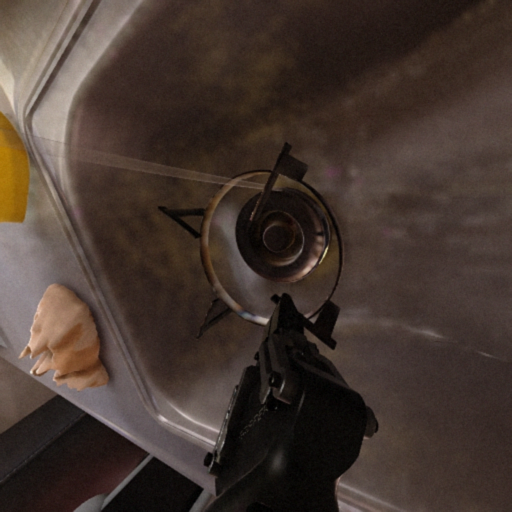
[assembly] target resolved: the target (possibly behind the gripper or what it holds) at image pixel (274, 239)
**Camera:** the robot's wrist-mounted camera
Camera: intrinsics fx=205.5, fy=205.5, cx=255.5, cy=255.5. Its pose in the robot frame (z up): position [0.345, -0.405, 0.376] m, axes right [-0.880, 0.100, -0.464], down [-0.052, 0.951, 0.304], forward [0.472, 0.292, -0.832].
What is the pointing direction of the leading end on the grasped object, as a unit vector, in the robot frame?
[-0.03, 0.10, -0.99]

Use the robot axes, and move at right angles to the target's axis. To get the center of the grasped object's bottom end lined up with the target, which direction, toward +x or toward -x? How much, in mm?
+x, 8.6 mm

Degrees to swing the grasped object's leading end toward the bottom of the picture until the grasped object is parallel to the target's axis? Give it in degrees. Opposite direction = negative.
-5

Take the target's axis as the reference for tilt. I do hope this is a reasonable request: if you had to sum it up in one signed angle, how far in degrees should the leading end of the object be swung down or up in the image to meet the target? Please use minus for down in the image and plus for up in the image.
+5°

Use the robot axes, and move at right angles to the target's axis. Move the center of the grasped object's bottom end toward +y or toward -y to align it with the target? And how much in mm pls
-y, 2.1 mm

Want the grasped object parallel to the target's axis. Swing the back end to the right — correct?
Yes

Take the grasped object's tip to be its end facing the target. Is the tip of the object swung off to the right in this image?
Yes.

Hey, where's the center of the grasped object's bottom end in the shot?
x=263, y=252

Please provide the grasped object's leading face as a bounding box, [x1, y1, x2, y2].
[206, 171, 343, 322]

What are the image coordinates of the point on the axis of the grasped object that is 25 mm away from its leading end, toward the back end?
x=252, y=256

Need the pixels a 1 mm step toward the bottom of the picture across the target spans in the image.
0.7

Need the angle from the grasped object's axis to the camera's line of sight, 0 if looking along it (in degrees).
31°

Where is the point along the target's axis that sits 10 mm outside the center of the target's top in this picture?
x=271, y=241

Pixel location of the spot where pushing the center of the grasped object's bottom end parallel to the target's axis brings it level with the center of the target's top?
x=280, y=240

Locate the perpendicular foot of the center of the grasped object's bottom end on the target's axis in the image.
x=256, y=250
